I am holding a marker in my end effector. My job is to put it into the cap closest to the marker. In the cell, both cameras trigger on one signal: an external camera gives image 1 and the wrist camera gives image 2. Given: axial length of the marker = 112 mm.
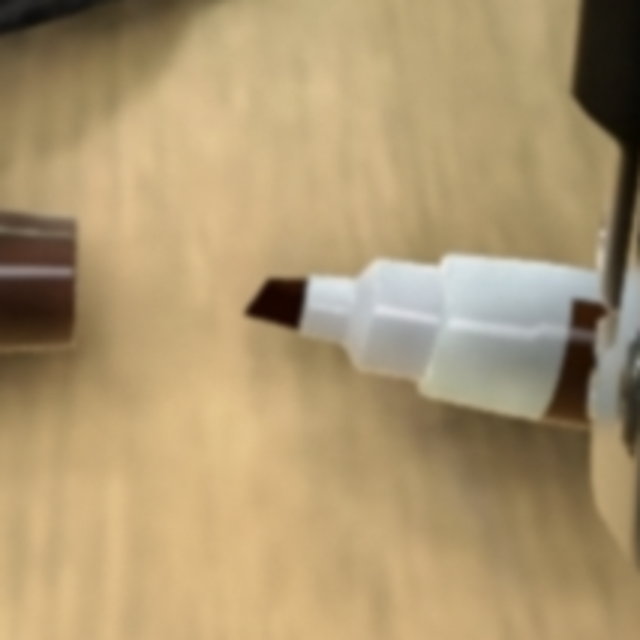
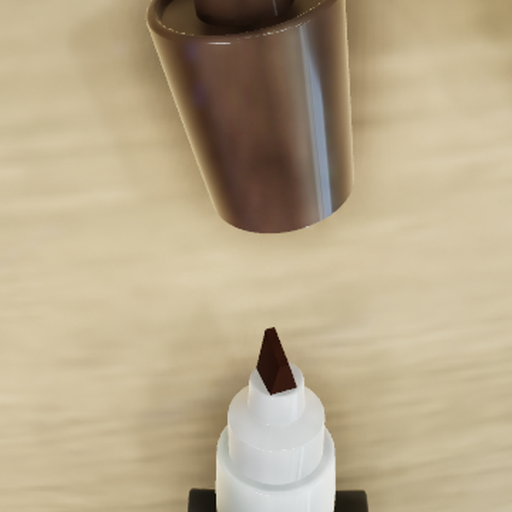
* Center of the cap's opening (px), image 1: (75, 282)
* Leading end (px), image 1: (246, 299)
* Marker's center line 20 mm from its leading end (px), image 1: (426, 327)
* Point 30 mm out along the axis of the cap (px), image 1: (333, 286)
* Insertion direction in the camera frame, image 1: [-1.00, -0.03, 0.09]
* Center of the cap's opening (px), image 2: (283, 188)
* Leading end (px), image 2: (275, 338)
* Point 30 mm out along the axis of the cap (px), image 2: (321, 371)
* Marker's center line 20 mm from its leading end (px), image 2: (274, 442)
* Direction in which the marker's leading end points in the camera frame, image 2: [0.04, -0.85, -0.53]
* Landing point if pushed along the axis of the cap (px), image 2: (244, 211)
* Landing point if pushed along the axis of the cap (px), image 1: (74, 296)

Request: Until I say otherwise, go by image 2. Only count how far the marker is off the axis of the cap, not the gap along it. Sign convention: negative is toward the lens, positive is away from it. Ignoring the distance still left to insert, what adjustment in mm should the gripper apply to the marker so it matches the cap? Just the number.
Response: 2.5
